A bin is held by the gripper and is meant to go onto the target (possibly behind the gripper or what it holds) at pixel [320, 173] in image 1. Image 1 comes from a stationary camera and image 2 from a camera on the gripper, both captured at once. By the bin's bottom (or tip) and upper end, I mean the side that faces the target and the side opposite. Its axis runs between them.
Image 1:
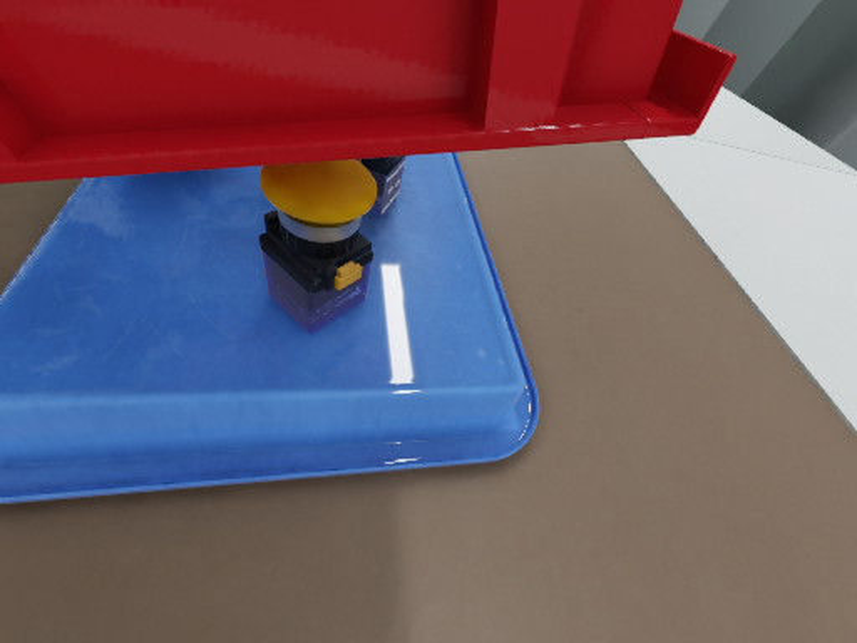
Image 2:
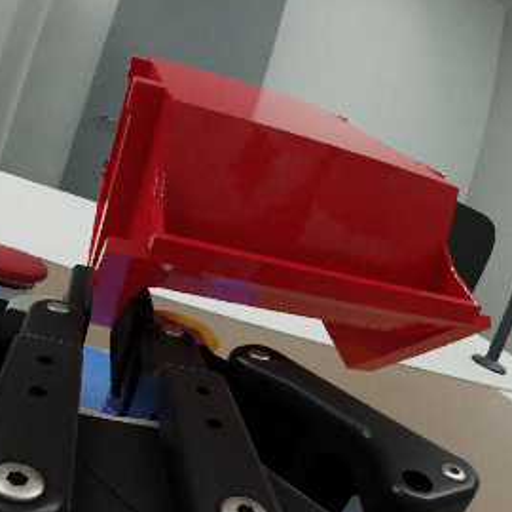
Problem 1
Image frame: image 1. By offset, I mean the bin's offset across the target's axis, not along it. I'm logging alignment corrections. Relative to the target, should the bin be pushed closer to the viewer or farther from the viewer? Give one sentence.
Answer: It should be pushed farther from the viewer.
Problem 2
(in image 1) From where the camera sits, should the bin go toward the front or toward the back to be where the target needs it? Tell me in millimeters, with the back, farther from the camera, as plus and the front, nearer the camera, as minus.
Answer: +1.7 mm
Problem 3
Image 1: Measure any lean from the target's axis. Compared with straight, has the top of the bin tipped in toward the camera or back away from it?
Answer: It has tipped 5 degrees back away from the camera.
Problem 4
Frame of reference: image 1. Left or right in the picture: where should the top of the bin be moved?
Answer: Right
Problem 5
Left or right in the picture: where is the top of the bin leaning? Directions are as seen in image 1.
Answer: Left
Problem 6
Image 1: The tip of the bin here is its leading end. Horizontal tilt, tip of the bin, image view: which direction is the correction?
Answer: Left
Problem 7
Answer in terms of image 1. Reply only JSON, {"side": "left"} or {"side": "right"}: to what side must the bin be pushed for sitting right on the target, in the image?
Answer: {"side": "left"}
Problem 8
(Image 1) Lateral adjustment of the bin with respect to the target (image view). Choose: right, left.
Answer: Left
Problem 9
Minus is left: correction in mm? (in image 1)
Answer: -2.9 mm
